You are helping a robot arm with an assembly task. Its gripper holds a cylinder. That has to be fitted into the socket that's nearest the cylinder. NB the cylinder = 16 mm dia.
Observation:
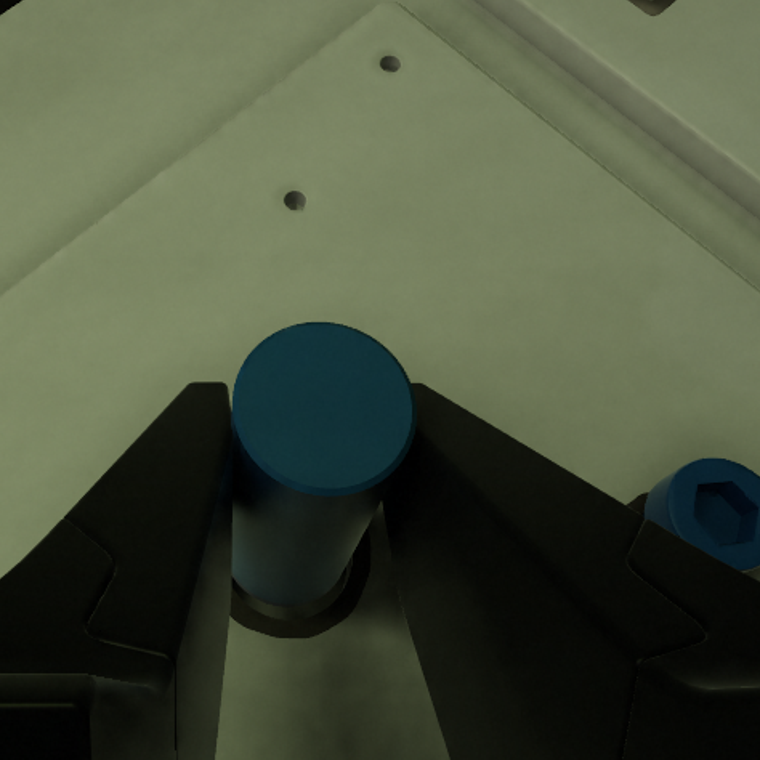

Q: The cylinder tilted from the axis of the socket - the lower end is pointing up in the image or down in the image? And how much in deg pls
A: Down, 3.5°

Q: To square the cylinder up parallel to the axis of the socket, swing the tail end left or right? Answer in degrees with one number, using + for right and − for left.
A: -1.2

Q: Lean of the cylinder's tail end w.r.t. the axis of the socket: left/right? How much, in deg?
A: Right, 1.2°

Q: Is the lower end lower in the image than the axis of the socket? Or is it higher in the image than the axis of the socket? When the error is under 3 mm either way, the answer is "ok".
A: ok

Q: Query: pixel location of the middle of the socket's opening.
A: [287, 551]

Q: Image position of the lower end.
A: [284, 542]

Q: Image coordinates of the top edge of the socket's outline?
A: [284, 485]

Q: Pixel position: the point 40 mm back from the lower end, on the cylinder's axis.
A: [314, 437]

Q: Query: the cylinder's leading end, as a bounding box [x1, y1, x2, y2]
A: [221, 480, 347, 607]

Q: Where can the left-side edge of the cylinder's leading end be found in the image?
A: [221, 542]

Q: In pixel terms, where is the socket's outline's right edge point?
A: [353, 550]

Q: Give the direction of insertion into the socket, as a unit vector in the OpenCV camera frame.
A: [0.03, 0.45, 0.89]

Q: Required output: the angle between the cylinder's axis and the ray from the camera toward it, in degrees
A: 14.4°

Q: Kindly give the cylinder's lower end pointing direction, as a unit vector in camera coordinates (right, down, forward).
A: [0.01, 0.50, 0.86]

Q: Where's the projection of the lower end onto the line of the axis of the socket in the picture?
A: [289, 544]

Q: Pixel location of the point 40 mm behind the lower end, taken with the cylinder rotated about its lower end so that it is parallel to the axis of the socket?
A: [307, 463]

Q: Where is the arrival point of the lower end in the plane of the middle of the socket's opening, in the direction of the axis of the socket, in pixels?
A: [282, 548]
